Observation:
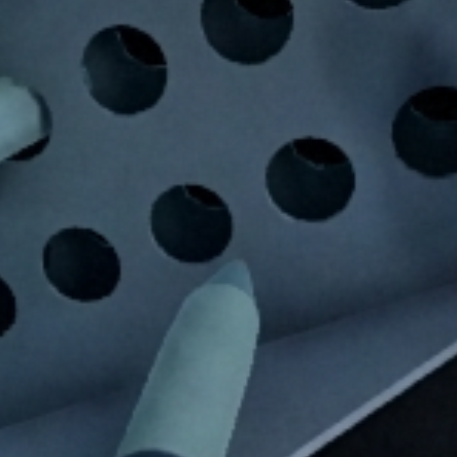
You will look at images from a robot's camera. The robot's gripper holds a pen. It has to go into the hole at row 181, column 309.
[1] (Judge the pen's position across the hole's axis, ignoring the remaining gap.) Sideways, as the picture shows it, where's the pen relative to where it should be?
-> Too far left
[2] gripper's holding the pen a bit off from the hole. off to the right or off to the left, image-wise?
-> to the left
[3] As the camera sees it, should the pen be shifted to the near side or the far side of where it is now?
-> the near side
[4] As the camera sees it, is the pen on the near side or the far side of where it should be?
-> the far side
